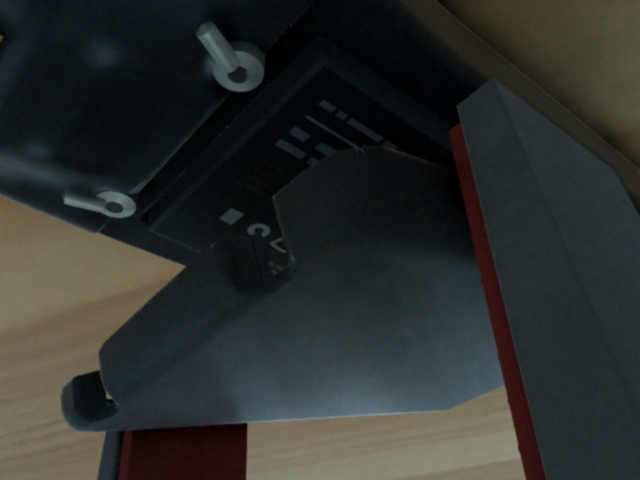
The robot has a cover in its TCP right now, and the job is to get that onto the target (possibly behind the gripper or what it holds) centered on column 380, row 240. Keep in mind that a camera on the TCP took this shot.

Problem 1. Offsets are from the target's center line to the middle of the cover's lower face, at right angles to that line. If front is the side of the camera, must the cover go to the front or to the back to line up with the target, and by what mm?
To the back, 10.6 mm.
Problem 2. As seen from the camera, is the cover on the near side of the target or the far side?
near
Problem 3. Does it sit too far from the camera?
No.
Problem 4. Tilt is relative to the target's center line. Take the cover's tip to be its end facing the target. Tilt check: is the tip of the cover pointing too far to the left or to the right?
left
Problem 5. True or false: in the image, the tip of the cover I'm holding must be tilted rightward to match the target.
True
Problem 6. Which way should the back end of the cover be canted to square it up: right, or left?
It should be canted left.
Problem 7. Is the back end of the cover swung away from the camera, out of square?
Yes
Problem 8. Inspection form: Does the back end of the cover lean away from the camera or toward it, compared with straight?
The back end leans 11° away from the camera.
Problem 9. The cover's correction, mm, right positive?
-2.7 mm
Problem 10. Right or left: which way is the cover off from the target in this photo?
It's off to the right.
